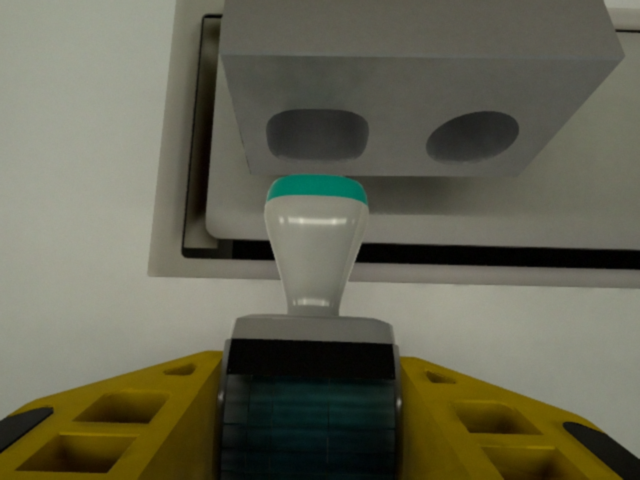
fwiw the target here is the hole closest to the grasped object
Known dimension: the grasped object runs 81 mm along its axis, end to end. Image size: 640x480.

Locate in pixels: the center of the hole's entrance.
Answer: [317, 139]
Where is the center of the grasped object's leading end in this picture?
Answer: [317, 188]
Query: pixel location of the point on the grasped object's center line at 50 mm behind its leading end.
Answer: [310, 377]
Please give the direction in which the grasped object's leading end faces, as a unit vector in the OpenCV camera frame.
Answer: [0.03, -0.92, 0.40]
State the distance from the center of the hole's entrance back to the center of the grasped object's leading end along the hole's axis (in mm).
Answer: 17.8 mm
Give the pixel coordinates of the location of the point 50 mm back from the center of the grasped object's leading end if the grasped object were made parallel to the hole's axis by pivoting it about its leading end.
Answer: [318, 378]
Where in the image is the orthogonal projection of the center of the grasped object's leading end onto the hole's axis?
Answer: [317, 191]
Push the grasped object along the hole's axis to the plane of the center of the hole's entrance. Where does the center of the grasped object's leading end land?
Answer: [317, 135]
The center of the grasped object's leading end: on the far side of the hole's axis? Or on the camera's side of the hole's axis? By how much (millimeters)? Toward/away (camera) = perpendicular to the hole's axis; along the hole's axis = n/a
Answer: Camera's side, 1.9 mm
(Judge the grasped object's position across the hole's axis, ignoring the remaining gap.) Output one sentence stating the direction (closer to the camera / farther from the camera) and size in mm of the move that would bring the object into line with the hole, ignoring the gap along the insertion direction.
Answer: Move it 1.9 mm farther from the camera.
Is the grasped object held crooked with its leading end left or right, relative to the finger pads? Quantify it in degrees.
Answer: 0 degrees
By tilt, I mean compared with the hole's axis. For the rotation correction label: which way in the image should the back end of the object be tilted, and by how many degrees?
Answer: Right, 2°
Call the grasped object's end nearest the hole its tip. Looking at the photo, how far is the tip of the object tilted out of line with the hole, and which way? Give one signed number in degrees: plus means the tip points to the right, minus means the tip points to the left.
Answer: 2°
